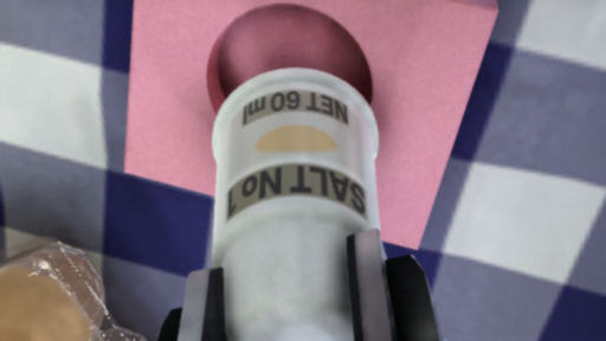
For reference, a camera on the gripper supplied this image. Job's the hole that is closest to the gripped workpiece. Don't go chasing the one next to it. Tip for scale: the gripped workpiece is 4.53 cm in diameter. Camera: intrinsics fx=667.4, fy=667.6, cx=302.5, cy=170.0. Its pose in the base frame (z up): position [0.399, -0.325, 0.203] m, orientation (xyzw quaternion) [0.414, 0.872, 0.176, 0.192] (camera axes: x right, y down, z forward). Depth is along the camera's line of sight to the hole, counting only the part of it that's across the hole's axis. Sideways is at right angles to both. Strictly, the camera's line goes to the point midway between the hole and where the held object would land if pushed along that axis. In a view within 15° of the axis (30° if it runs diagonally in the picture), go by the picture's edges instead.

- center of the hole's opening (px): (287, 87)
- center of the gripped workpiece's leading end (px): (295, 139)
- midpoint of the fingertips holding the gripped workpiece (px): (295, 274)
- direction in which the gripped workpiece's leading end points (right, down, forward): [-0.02, -0.60, 0.80]
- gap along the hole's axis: 8.2 mm
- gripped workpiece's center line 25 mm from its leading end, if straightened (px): (275, 183)
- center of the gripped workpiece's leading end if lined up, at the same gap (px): (281, 98)
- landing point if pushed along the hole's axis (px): (301, 127)
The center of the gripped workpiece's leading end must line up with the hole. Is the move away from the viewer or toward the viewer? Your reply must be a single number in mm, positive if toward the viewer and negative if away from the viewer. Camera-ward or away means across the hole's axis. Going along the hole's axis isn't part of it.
9.0
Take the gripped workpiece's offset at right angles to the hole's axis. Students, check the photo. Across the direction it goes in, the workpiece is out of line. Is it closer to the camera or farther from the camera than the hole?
Farther
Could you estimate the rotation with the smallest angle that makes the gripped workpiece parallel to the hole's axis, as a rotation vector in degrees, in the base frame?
[15, 0, 0]
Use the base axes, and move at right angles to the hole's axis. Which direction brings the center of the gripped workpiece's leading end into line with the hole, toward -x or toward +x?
-x
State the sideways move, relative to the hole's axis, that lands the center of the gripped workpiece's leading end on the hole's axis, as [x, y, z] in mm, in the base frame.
[-7.2, -10.0, 0.0]
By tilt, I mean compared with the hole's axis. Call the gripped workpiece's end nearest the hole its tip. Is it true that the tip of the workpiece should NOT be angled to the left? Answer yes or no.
yes
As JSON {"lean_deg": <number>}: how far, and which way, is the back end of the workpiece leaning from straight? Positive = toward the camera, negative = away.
{"lean_deg": -3}
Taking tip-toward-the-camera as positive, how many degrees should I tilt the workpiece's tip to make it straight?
-3 degrees
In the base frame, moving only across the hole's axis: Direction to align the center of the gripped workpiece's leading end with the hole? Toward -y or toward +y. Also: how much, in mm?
10.0 mm -y
